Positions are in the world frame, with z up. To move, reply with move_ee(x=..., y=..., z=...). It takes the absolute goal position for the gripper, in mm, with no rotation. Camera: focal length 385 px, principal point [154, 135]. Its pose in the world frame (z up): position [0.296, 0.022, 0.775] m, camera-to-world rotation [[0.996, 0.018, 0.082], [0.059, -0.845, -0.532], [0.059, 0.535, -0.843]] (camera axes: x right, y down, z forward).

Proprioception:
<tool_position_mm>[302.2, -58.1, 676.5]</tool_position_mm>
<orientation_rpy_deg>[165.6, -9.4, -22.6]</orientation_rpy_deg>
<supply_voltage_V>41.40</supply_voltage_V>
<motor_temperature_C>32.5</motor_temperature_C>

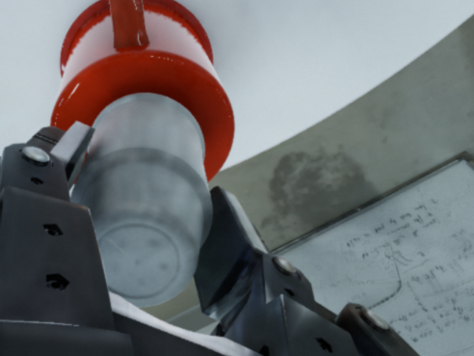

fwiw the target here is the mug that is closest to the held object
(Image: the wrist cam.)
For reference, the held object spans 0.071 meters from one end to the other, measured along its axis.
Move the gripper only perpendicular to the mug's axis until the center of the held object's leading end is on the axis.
move_ee(x=301.3, y=-62.4, z=676.5)

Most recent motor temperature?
32.5 C
